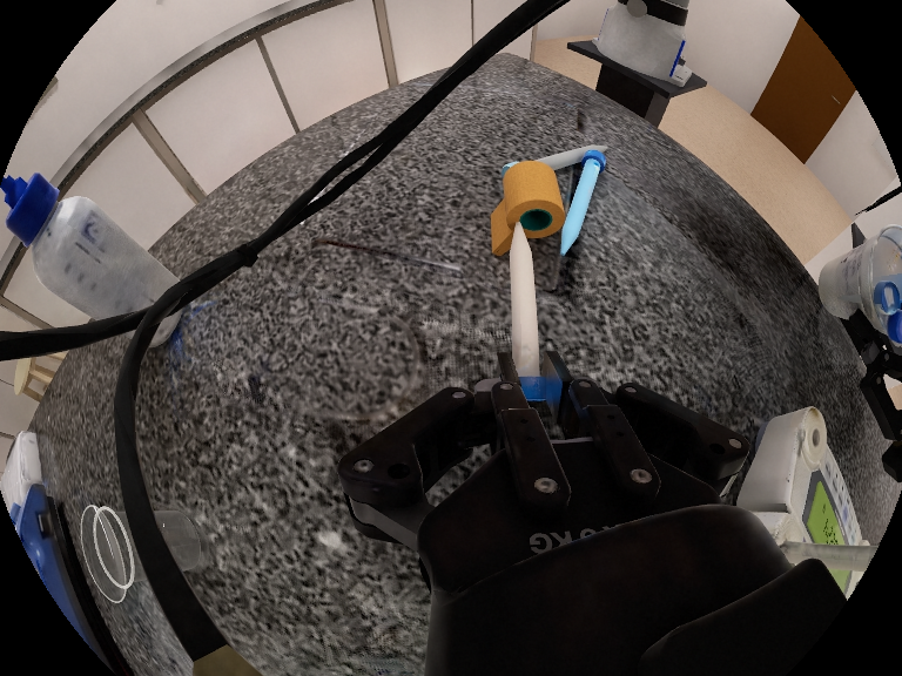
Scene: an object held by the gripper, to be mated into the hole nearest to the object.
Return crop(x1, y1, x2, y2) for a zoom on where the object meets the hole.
crop(460, 180, 580, 300)
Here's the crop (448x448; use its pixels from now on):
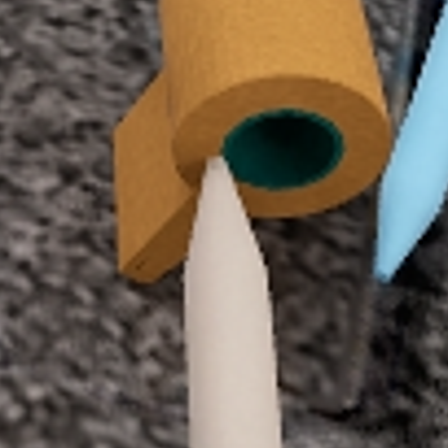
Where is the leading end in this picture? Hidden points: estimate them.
[216, 162]
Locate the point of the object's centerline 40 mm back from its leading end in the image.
[232, 379]
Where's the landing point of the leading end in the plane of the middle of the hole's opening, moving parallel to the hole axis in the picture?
[215, 154]
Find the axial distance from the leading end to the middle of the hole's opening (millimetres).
1.8 mm
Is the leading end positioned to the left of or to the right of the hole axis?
left
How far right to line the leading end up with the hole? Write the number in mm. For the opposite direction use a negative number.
+11.2
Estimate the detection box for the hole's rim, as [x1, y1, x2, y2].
[228, 114, 336, 185]
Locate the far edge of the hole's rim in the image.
[286, 185]
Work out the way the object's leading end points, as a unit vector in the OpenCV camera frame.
[0.02, -0.97, 0.25]
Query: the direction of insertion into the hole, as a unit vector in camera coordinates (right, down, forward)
[0.04, -0.93, 0.36]
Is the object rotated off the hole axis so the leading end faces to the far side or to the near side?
near side
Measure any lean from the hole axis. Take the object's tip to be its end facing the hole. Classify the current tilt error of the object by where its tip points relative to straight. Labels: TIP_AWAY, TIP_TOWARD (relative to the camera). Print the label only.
TIP_TOWARD
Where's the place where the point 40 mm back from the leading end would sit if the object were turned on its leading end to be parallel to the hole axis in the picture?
[235, 365]
